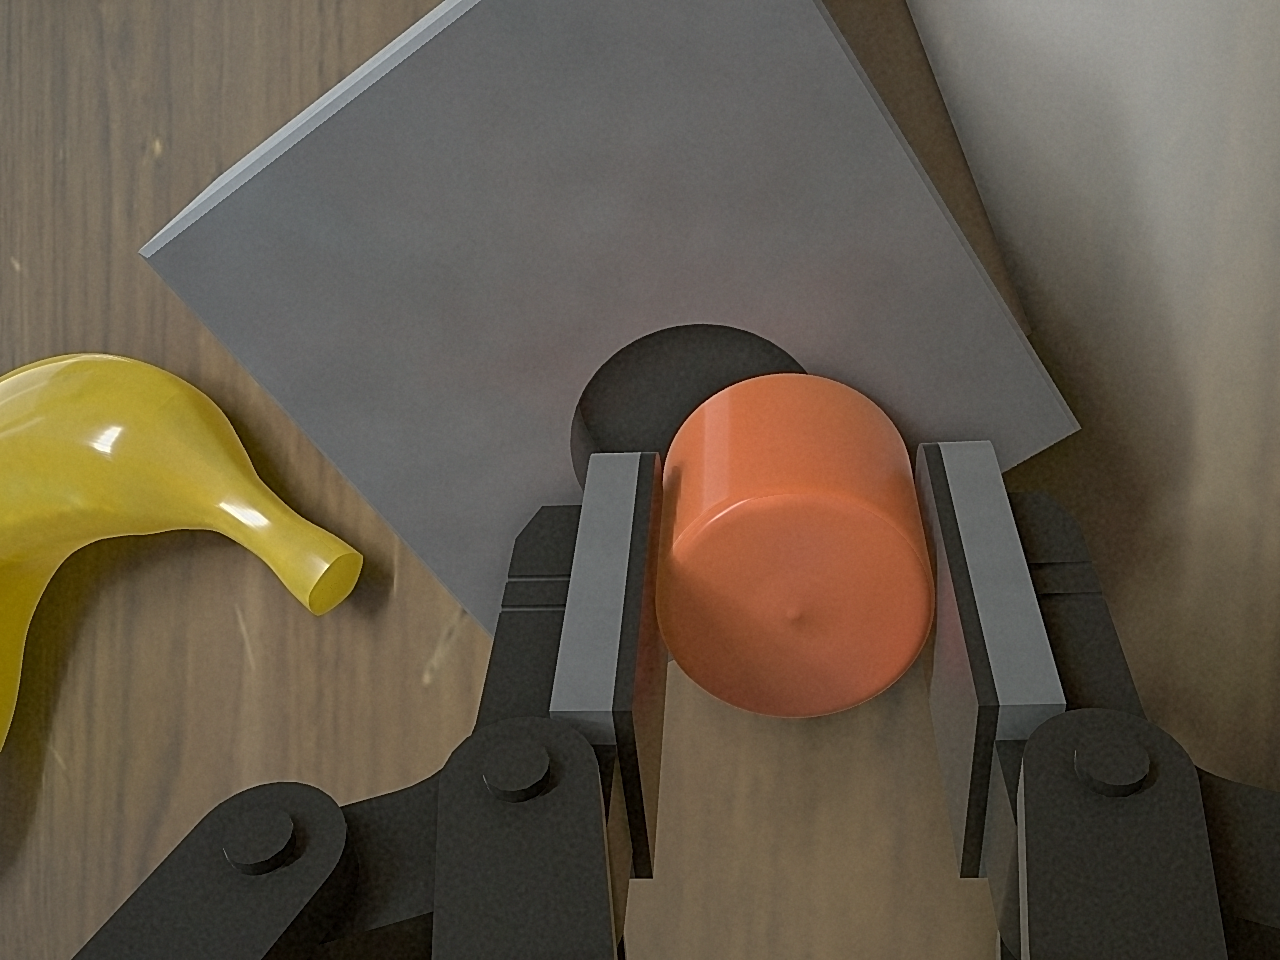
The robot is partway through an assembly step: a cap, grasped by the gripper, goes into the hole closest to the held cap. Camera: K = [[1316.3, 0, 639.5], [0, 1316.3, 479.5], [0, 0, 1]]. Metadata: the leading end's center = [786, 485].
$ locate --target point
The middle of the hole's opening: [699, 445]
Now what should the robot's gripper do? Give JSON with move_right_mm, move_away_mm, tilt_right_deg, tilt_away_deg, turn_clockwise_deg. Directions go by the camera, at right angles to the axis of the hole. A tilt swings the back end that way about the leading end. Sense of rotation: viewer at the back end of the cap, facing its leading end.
{"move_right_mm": -8.8, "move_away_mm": -5.7, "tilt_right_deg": 3, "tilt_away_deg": 0, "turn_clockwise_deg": 0}
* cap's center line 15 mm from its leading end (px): [790, 557]
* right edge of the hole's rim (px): [829, 428]
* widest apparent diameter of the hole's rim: 259 px
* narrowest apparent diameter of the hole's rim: 231 px
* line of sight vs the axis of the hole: 27 deg
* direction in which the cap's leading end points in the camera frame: [0.07, -0.48, 0.88]
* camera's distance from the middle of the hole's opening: 14.4 cm
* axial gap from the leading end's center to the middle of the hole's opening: 1.2 mm
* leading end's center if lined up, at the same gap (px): [700, 450]
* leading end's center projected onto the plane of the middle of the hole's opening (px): [785, 480]
